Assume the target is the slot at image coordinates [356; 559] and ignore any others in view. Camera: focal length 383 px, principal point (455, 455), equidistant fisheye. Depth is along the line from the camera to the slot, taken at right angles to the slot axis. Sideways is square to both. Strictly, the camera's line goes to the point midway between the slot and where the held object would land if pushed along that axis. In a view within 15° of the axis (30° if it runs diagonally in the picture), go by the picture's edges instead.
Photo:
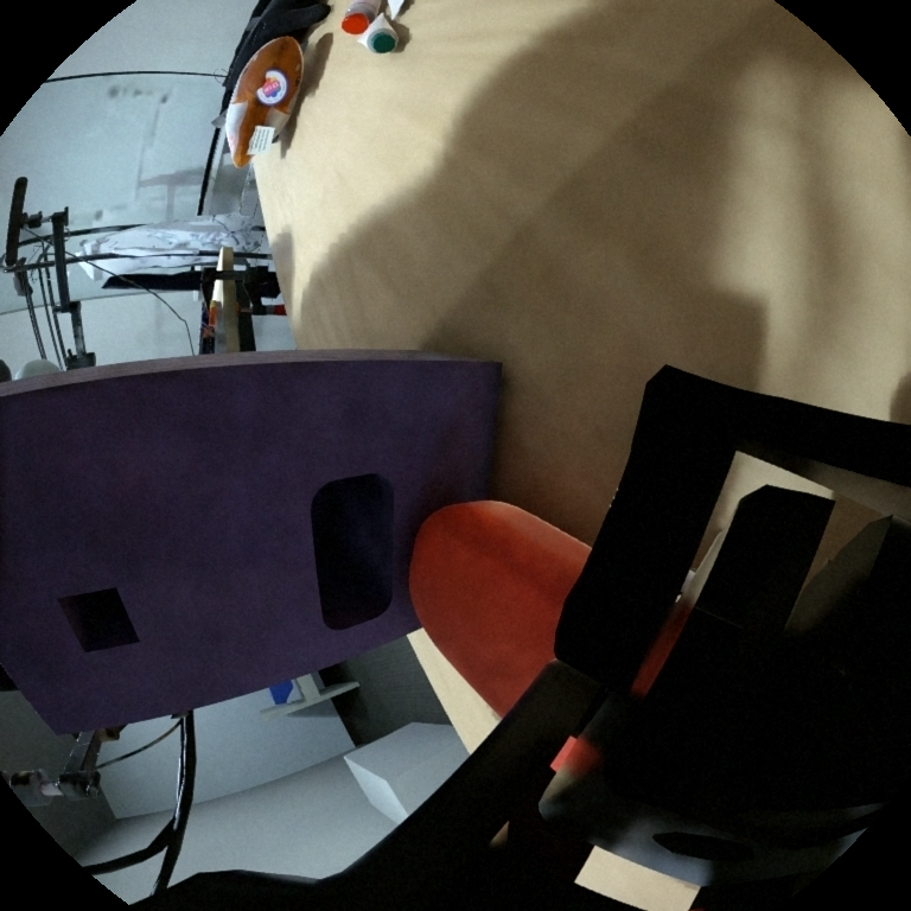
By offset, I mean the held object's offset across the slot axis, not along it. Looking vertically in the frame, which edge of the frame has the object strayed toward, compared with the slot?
The top edge
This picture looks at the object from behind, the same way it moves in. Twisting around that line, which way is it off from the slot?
Clockwise.
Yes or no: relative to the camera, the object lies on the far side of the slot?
Yes
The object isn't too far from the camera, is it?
Yes, it is.
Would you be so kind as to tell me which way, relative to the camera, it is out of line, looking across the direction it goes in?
Away from the camera
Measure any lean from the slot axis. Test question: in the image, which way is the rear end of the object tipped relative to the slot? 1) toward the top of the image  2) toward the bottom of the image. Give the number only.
2
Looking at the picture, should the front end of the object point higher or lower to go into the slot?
lower
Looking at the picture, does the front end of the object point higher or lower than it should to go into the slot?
higher
